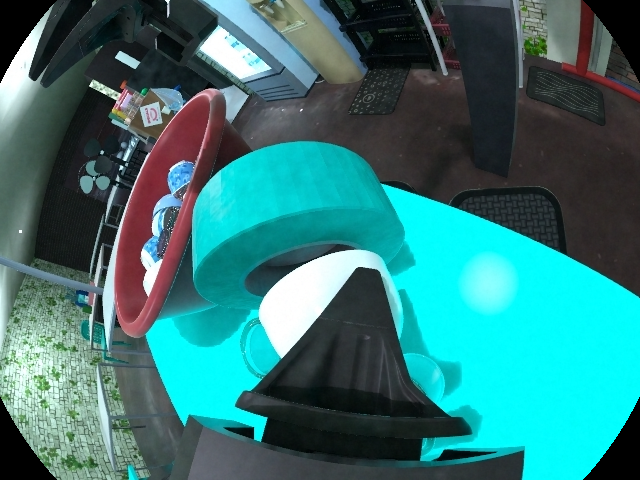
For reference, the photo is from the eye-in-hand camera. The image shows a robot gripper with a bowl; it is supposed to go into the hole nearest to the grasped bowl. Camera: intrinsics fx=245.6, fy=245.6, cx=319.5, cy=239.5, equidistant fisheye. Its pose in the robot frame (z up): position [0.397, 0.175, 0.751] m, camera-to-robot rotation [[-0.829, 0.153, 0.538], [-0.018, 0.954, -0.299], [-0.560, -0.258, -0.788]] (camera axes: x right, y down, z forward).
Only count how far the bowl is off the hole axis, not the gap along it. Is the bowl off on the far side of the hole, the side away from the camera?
No
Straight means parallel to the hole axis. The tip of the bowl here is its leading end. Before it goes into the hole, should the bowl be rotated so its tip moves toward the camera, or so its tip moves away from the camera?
It should be rotated so its tip moves toward the camera.
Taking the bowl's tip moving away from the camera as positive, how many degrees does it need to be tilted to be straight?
-13°
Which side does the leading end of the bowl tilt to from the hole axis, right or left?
left
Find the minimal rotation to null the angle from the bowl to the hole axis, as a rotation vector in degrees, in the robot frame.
[-6, -2, -14]
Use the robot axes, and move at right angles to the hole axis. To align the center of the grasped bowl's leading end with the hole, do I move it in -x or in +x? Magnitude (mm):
15.1 mm +x
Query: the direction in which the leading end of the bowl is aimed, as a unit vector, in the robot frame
[0.55, -0.82, -0.12]
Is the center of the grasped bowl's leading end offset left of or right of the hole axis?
right
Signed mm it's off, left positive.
-9.1 mm
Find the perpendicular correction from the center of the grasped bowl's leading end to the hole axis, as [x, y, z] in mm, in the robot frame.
[15.1, 5.6, -8.7]
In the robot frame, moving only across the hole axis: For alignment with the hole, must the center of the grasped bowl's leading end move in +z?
no
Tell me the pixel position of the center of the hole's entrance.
(304, 275)
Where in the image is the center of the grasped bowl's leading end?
(325, 297)
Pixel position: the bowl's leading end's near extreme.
(313, 258)
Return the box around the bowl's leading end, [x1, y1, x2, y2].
[258, 248, 384, 332]
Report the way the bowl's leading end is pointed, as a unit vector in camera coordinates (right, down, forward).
[-0.38, -0.67, 0.64]
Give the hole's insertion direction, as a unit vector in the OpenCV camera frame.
[-0.27, -0.84, 0.47]
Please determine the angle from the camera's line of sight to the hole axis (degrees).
69
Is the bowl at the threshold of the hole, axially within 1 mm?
no
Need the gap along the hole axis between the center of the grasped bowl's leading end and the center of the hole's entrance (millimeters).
23.7
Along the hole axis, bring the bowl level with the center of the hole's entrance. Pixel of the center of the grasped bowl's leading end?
(315, 263)
